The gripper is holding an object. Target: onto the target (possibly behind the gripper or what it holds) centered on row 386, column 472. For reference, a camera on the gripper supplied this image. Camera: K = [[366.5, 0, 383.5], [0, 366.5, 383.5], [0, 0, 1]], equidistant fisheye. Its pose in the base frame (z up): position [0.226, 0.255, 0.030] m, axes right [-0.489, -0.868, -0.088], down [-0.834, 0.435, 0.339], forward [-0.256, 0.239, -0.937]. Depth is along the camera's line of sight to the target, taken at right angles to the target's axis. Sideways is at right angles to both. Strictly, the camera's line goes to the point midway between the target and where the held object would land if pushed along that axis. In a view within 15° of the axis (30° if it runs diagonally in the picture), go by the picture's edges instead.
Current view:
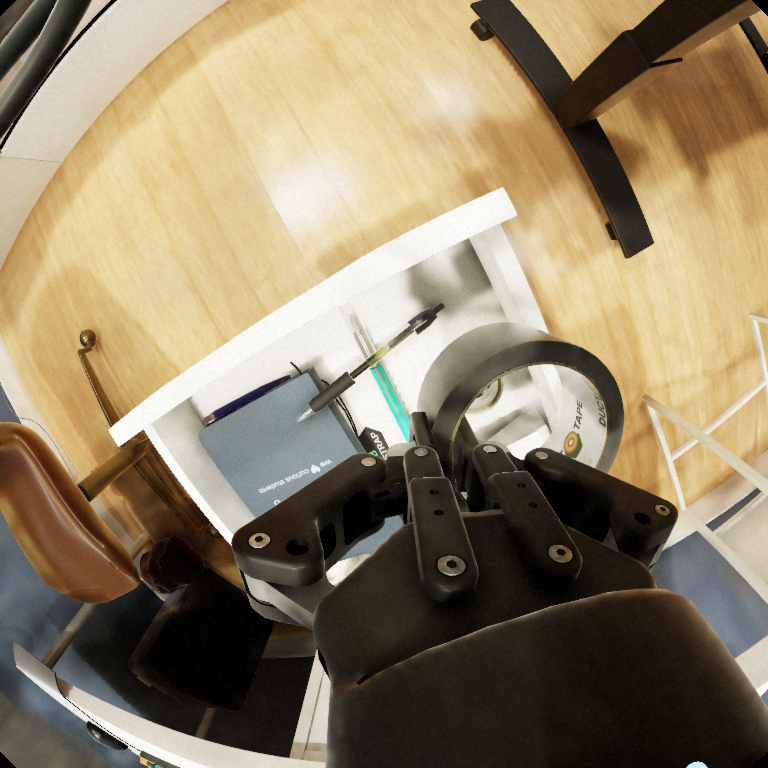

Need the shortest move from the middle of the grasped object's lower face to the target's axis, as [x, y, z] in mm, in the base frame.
[-9.5, 12.1, 0.0]

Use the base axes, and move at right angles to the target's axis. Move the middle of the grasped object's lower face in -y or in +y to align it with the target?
+y

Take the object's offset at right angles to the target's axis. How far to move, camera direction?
9.7 mm away from the camera.

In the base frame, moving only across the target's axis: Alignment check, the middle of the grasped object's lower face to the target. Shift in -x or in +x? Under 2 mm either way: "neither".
-x

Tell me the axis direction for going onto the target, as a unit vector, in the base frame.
[0.00, 0.00, -1.00]

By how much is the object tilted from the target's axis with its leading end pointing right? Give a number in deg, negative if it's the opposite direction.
-6.2

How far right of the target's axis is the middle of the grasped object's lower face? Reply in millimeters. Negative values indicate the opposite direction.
11.9
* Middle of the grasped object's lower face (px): (502, 407)
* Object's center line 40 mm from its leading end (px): (528, 439)
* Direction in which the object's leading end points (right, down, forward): [-0.02, -0.31, 0.95]
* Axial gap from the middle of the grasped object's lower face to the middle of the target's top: 71.5 mm
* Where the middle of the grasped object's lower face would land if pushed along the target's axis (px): (481, 369)
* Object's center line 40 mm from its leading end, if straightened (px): (519, 441)
